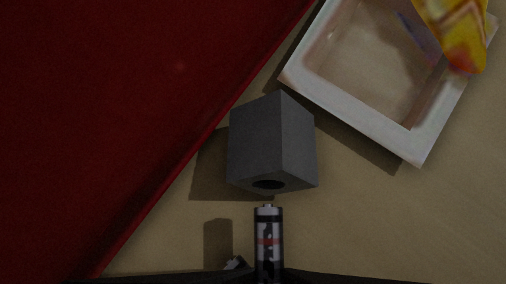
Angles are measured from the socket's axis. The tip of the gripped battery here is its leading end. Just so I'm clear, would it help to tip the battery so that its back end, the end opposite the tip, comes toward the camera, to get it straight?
Yes
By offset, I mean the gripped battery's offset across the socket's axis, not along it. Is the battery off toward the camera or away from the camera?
toward the camera
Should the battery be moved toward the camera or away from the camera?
away from the camera
